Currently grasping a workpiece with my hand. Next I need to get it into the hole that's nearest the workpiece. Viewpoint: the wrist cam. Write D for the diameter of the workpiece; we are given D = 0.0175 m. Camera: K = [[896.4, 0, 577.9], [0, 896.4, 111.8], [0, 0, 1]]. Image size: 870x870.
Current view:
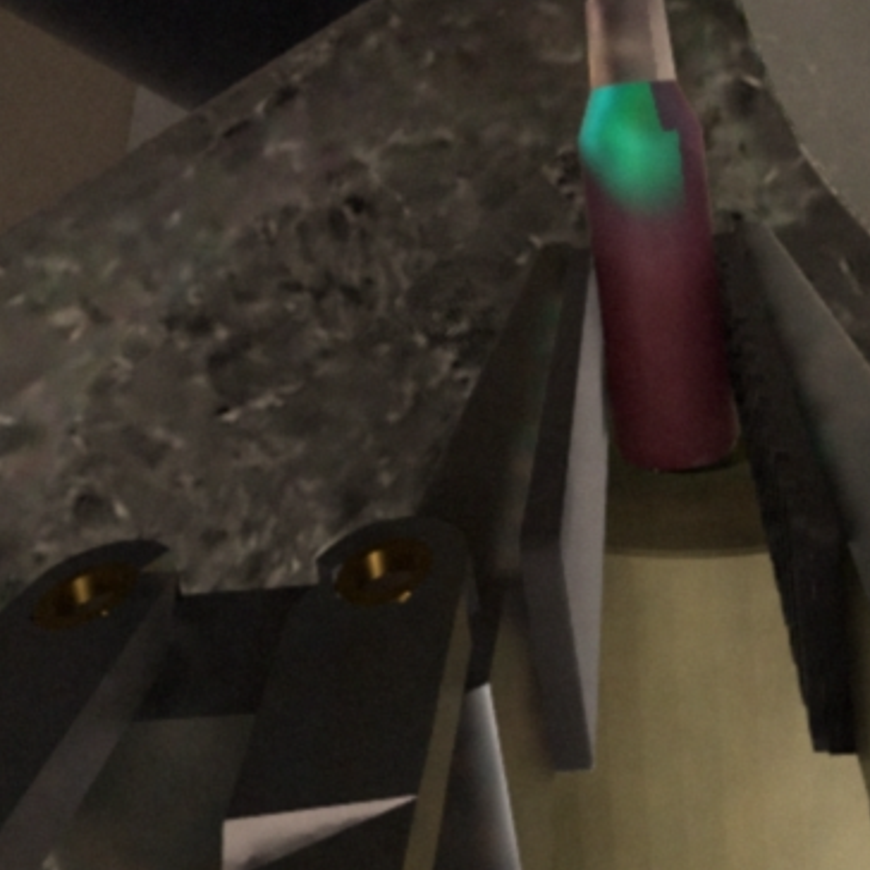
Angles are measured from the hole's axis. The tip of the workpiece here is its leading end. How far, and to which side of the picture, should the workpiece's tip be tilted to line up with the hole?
3.1° to the left

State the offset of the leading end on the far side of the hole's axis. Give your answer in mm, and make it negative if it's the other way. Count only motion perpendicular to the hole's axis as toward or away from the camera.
-9

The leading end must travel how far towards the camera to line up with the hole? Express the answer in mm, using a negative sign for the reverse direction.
-9

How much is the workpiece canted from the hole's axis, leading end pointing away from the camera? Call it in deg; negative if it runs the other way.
-0.4
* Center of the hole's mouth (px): (687, 448)
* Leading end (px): (676, 448)
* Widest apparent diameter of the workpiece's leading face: 124 px
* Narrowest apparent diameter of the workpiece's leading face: 43 px
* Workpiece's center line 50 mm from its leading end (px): (634, 92)
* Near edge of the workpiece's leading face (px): (678, 471)
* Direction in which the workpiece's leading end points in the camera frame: [0.12, 0.99, -0.04]
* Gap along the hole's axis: 3 mm
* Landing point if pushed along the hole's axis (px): (678, 471)
